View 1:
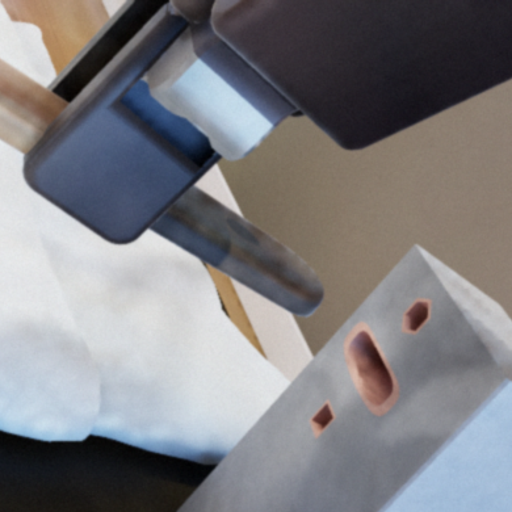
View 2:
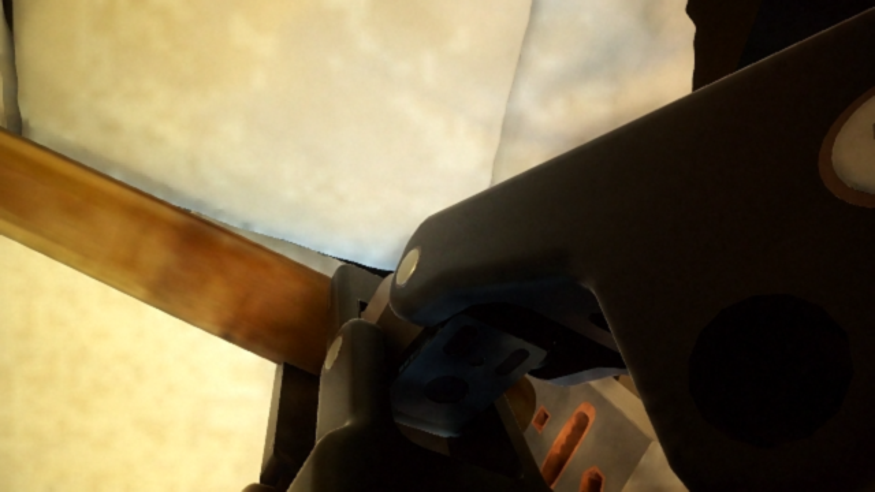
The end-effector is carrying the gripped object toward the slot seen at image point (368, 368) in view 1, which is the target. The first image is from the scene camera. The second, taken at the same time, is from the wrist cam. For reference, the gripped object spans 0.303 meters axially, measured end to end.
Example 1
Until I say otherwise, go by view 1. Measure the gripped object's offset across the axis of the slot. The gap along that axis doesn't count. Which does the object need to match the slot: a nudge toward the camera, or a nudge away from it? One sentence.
It needs a nudge toward the camera.
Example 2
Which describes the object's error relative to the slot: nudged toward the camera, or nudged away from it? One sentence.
It's nudged away from the camera.
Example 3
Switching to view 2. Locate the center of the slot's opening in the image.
(563, 448)
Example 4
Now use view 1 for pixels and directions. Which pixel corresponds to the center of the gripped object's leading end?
(311, 294)
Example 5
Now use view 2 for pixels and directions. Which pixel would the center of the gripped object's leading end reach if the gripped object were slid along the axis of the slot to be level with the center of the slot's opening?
(581, 447)
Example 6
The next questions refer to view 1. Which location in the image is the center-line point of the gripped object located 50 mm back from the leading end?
(99, 162)
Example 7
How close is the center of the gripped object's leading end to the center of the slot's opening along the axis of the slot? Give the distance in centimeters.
2.0 cm
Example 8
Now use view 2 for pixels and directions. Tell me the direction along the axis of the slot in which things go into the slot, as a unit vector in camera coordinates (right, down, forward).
[0.85, 0.45, 0.28]
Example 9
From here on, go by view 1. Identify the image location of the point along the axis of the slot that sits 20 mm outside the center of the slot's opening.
(298, 326)
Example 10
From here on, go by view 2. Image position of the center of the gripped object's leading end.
(522, 421)
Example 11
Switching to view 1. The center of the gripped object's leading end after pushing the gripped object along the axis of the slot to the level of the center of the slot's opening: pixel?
(380, 337)
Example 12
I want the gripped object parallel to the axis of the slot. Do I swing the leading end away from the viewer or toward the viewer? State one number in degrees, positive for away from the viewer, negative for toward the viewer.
+1
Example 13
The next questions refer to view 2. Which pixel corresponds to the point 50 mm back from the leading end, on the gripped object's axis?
(352, 342)
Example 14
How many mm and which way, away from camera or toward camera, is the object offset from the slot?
7 mm toward the camera.
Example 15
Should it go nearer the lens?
No
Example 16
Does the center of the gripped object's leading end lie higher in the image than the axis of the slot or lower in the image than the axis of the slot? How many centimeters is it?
higher, 0.2 cm
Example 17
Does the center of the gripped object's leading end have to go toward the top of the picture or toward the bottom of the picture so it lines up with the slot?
down
